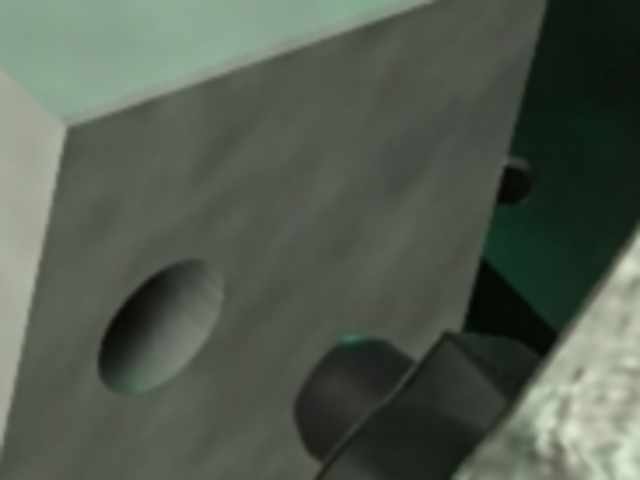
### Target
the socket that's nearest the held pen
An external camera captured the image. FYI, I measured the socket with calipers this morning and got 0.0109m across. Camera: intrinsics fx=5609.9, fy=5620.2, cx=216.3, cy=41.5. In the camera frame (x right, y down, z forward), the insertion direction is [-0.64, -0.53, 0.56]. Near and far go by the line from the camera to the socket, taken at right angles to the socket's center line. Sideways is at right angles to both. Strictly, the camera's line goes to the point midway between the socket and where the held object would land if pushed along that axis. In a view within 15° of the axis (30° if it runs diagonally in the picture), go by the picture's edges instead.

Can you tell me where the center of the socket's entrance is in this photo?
[161, 327]
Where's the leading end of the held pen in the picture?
[326, 380]
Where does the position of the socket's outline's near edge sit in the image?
[127, 298]
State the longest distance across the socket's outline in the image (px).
162 px
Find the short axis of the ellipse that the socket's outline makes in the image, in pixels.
87 px
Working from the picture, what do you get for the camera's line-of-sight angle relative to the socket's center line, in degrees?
57.3°
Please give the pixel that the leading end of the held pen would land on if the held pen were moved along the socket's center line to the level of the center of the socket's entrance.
[180, 254]
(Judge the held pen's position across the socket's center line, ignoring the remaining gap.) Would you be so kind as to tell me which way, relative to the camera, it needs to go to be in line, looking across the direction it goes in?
Away from the camera
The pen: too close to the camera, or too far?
Too close
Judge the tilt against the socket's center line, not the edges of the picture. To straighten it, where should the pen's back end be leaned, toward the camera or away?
It should be leaned toward the camera.
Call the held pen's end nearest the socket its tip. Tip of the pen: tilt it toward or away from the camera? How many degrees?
Away, 12.2°
